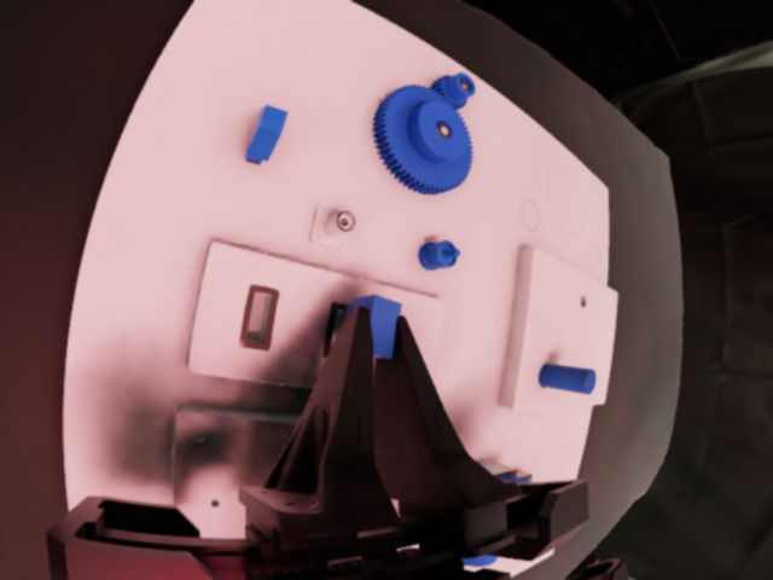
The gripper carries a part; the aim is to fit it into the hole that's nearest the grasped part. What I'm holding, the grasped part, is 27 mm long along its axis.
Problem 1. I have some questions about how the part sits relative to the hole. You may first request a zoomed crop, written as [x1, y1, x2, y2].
[300, 250, 430, 380]
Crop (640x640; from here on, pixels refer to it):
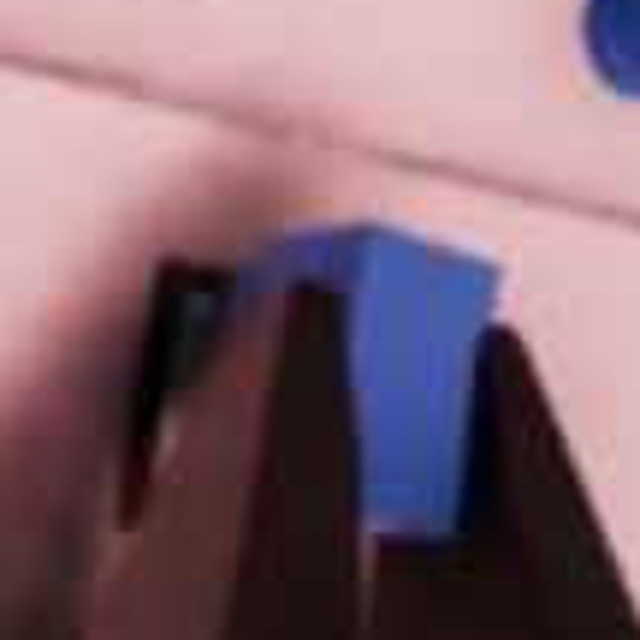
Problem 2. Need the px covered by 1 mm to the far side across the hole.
10.3
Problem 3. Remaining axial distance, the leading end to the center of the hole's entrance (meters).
0.0032 m
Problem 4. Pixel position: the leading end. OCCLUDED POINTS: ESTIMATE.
(238, 386)
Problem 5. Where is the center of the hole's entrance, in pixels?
(217, 406)
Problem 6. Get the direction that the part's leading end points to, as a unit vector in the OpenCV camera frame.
[-0.56, 0.10, 0.82]
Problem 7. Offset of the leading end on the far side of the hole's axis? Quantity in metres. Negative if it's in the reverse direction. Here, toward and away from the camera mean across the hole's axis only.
+0.0001
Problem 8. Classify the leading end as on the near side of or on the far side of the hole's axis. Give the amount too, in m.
far side, 0.0001 m
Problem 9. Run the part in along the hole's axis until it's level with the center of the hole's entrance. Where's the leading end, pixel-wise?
(221, 383)
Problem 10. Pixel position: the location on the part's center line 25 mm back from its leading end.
(396, 381)
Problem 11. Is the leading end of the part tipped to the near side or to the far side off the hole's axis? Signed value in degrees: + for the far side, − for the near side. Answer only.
-1
